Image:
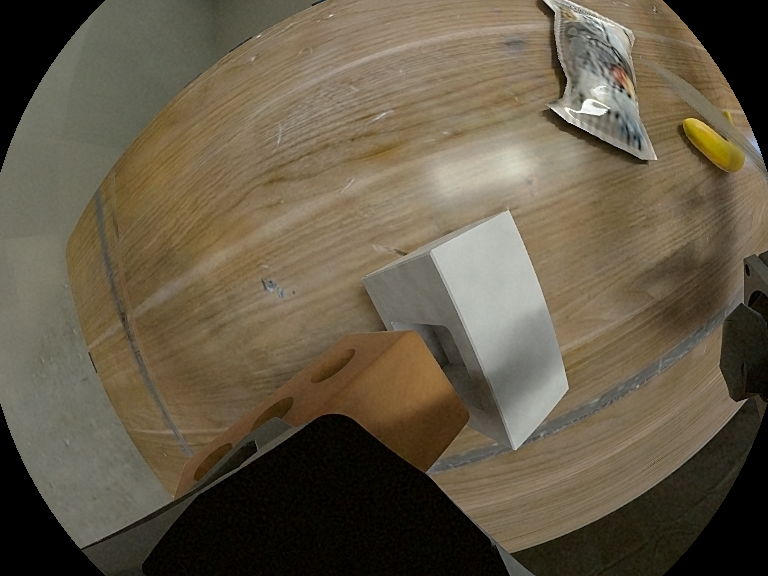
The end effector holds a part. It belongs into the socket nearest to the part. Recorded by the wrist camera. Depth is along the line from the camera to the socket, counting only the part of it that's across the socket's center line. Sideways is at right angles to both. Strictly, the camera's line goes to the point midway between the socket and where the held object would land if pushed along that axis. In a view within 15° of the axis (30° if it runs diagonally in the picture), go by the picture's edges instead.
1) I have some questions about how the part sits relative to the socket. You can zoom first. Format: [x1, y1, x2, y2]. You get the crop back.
[310, 180, 580, 450]
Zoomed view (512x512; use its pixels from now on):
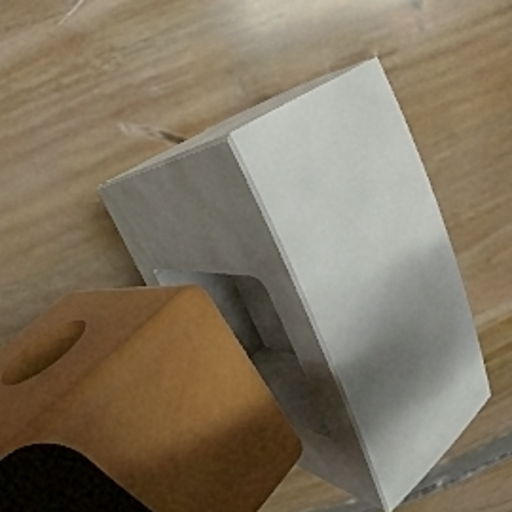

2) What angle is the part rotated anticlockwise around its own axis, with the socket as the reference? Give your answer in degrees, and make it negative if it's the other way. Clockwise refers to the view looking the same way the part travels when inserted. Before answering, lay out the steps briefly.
Across its leading end, its midline runs from (127, 284) to (223, 421)
Matched to the socket, that would run from (126, 284) to (223, 421)
So it's rolled about 0°
=> 0

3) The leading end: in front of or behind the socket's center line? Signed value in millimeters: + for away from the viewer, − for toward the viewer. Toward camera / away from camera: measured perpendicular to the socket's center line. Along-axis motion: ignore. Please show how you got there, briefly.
Leading end at (178, 358), socket at (231, 344)
Gap along the axis ≈ 16.8 mm
Pushed straight in, it lands at (238, 316)
Its miss has a component of 21.9 px toward the viewer
Scale that way ≈ 1.57 px/mm
Offset = 21.9 / 1.57 = 13.9 mm
=> -13.9

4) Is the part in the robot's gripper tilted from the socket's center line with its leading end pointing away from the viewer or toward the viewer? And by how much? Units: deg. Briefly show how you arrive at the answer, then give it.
If it were straight, the part would be seen about 75° from end-on
It's seen about 68° from end-on
Its tail end leans 75 - 68 = 7° toward the viewer, so its leading end points away from the viewer
=> away, 7 degrees

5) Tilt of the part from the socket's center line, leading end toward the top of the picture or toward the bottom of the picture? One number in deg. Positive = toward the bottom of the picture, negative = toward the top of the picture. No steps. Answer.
-11

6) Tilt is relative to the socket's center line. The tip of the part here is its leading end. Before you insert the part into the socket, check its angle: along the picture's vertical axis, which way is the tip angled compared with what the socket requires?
Up

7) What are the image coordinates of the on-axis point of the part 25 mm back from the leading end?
(94, 439)

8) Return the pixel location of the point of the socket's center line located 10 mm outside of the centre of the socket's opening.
(199, 367)

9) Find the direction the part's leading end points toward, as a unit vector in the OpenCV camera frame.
[0.68, -0.53, 0.50]

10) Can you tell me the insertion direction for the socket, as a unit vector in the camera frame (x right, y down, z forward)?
[0.82, -0.45, 0.34]
